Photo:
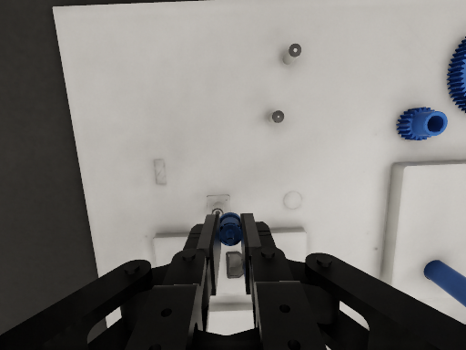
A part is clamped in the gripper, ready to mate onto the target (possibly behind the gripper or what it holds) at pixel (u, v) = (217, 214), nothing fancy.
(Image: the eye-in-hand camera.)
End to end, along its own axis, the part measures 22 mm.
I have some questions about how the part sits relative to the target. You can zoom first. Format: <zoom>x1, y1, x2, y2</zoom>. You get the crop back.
<zoom>170, 170, 270, 270</zoom>
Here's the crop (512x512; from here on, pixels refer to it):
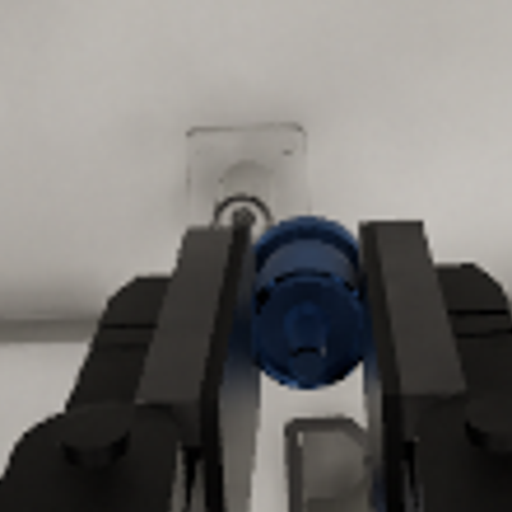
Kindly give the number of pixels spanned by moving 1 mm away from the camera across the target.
7.0
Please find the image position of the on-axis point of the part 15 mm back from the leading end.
(306, 331)
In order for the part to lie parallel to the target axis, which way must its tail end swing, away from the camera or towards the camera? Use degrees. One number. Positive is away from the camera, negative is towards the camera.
0
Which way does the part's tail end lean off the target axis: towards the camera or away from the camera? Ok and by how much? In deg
0 deg
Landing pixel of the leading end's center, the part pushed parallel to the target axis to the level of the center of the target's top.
(308, 199)
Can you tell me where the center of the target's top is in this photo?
(241, 225)
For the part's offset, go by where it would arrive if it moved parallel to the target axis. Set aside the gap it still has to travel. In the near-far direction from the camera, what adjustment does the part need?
Move it farther from the camera.
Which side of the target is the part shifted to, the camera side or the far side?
The camera side, 4.4 mm.
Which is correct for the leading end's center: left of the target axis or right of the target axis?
Right
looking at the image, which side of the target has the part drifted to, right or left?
right
